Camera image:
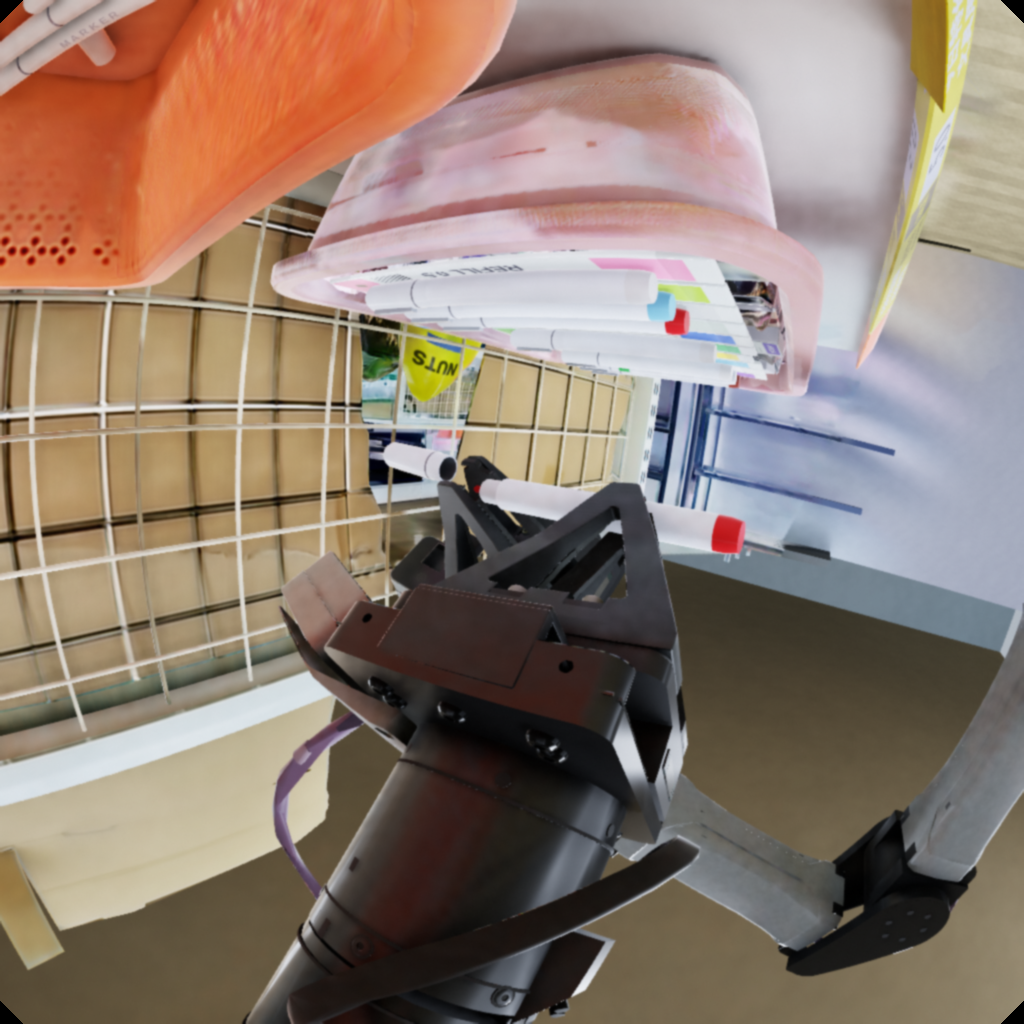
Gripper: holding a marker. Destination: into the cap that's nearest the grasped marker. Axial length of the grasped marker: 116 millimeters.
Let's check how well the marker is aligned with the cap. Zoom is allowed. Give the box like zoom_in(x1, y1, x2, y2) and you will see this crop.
zoom_in(390, 450, 540, 600)
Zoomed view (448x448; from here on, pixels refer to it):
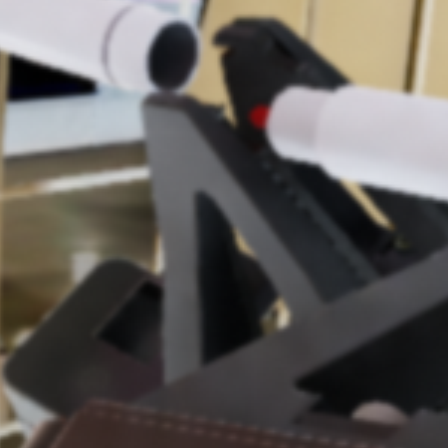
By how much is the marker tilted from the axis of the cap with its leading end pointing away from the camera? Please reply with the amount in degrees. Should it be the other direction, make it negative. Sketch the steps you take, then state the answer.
Leading end at (252, 115)
30 mm back along its center line: (414, 144)
If it were straight, that would be at (417, 164)
The difference has a component of 7.8 px towards the camera
At about 3.92 px/mm, that's 7.8 / 3.92 = 2.0 mm
Its tail end leans asin(2.0 / 30) = 4° that way, so its leading end points away from the camera
Answer: 4
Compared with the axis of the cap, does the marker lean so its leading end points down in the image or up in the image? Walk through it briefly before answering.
Leading end at (252, 115)
30 mm back along its center line: (414, 144)
If it were straight, that would be at (417, 164)
The difference has a component of 18.3 px up in the image
At about 7.37 px/mm, that's 18.3 / 7.37 = 2.5 mm
Its tail end leans asin(2.5 / 30) = 5° that way, so its leading end points down in the image
Answer: Down
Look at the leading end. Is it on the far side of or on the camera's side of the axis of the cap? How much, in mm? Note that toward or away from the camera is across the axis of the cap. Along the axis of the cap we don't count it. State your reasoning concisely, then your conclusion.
Leading end at (252, 115), cap at (172, 56)
Gap along the axis ≈ 20.2 mm
Pushed straight in, it lands at (156, 86)
Its miss has a component of 7.8 px towards the camera
Scale that way ≈ 4.28 px/mm
Offset = 7.8 / 4.28 = 1.8 mm
Answer: Camera's side, 1.8 mm
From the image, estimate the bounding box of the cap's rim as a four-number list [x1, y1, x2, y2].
[146, 21, 197, 92]
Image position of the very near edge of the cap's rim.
(148, 49)
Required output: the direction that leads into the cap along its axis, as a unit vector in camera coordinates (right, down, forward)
[-0.79, -0.25, 0.55]
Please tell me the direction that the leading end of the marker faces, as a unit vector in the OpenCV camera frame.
[-0.78, -0.16, 0.61]
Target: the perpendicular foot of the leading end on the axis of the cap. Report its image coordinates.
(269, 83)
